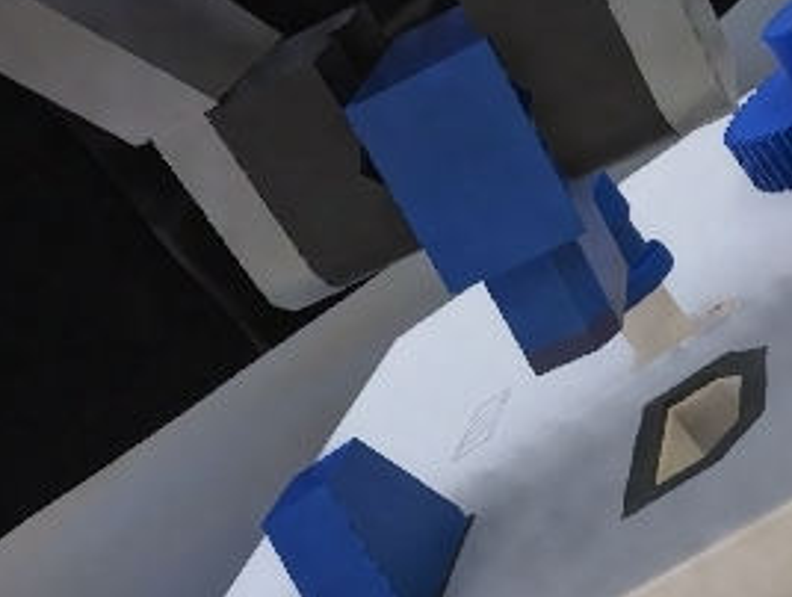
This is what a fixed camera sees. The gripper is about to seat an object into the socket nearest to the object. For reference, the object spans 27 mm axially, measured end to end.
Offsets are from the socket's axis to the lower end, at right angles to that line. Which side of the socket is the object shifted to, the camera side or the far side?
The camera side, 5.5 mm.

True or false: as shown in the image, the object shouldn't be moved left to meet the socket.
True

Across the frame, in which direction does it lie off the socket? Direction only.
left

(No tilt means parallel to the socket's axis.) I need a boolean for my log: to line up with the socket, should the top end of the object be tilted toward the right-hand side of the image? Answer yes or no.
no

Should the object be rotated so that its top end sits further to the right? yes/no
no

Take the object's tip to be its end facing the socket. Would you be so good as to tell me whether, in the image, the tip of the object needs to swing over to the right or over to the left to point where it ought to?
It needs to swing 9° over to the right.

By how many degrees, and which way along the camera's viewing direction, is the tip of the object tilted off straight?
9° away from the camera

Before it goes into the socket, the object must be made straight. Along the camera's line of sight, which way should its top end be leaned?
Away from the camera

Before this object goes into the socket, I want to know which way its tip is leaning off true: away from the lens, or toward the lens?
Away from the lens
